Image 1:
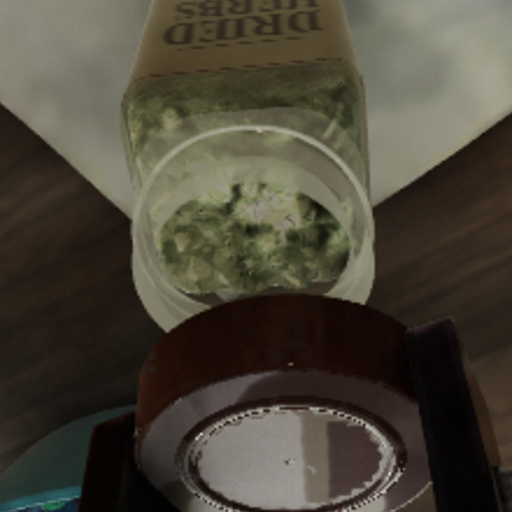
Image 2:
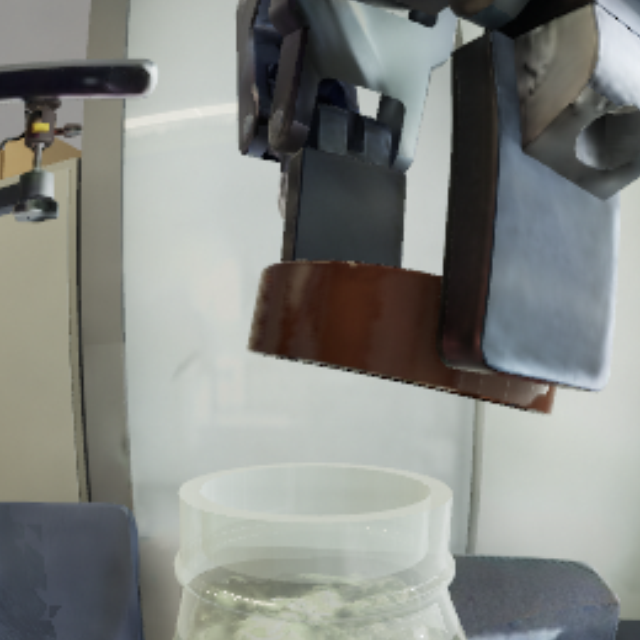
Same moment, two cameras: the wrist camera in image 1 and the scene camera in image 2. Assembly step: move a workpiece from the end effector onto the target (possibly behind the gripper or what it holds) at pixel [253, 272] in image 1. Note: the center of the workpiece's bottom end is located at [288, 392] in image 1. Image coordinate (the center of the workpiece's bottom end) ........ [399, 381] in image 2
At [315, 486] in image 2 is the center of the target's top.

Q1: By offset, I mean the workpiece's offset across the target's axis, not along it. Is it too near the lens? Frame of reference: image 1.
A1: No

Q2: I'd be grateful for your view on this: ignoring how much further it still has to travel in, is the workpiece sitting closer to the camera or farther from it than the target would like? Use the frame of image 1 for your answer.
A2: farther

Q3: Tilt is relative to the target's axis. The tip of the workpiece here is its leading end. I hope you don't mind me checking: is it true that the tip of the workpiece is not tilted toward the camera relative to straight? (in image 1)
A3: No

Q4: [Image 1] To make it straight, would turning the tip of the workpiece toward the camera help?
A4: No
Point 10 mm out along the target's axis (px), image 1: [253, 311]
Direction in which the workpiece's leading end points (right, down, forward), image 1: [-0.03, -0.74, 0.68]
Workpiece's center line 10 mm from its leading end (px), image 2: [411, 314]
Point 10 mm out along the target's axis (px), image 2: [315, 413]
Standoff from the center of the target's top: 14.2 mm
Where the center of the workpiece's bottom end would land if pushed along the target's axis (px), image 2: [397, 478]
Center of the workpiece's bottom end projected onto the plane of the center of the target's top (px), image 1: [286, 333]

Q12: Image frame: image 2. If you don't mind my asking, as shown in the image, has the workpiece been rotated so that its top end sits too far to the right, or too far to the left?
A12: Its top end sits 11° too far to the right.

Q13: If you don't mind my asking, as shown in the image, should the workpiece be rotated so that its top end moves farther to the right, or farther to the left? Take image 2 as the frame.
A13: Its top end should move 11° farther to the left.
